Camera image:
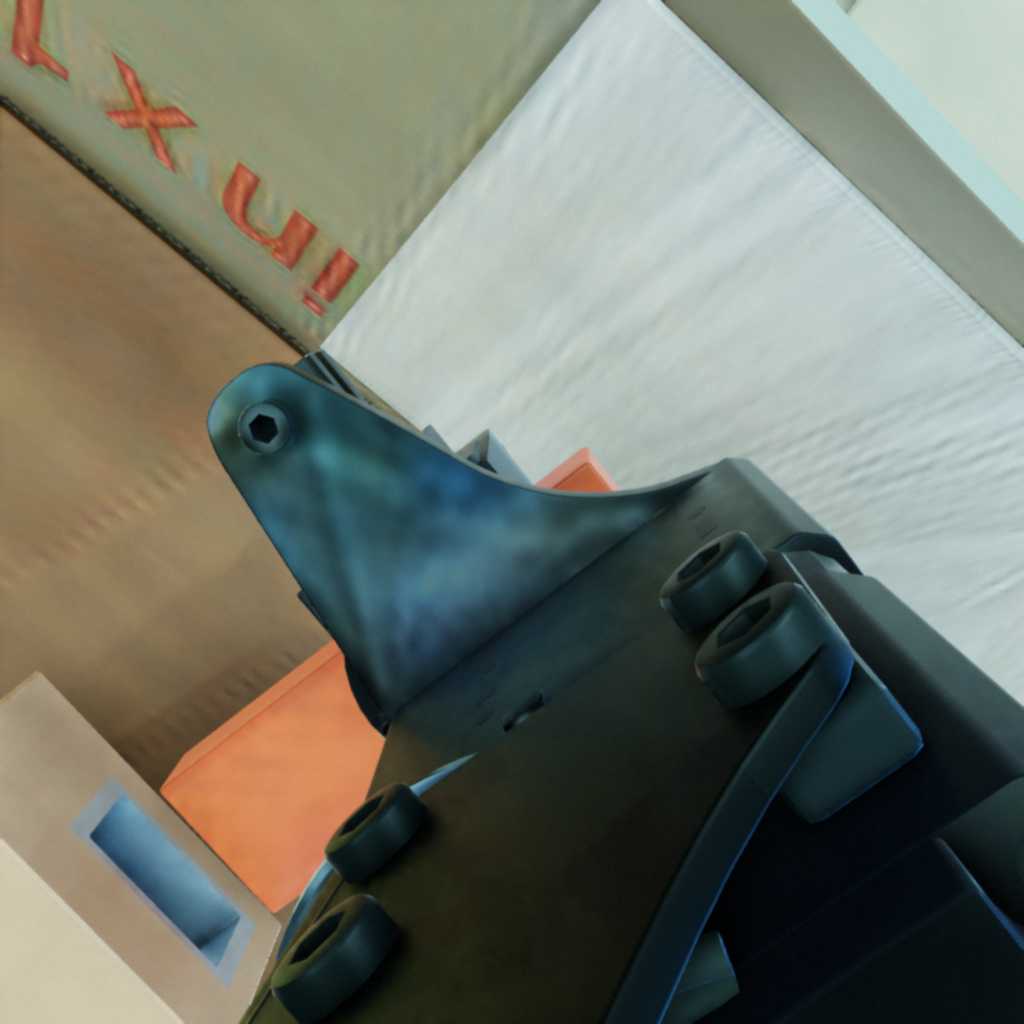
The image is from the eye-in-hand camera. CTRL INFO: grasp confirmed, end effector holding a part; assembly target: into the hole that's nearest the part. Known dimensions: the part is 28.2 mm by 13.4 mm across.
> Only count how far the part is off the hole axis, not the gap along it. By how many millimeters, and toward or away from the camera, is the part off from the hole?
4.4 mm away from the camera.
